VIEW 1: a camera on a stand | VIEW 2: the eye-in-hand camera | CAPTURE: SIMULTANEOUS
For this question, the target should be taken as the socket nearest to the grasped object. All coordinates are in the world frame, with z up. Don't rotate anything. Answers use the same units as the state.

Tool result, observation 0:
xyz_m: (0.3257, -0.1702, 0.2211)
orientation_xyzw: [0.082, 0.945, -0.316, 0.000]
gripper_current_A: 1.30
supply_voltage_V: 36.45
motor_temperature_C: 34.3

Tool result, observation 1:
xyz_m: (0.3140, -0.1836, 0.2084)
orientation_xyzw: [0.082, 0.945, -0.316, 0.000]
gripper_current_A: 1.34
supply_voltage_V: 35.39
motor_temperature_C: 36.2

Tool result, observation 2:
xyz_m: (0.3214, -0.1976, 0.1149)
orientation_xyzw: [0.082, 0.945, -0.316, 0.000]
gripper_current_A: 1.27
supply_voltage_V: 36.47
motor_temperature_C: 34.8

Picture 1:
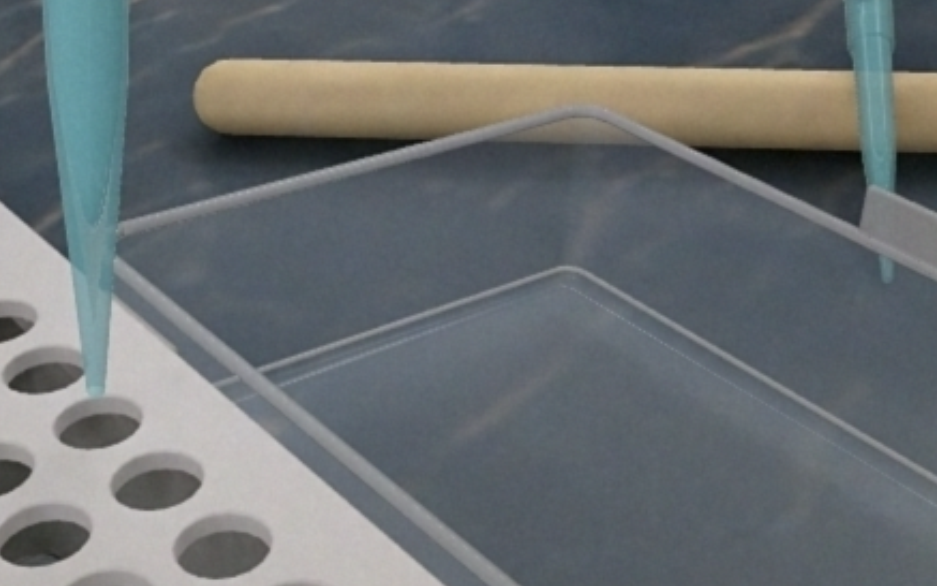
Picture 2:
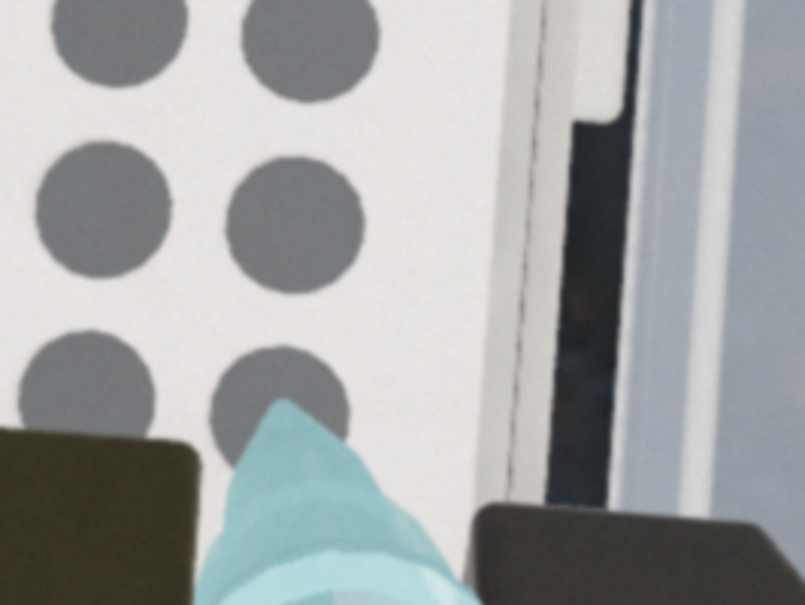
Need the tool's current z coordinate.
0.1149
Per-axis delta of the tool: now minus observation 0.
(-0.0043, -0.0274, -0.1062)
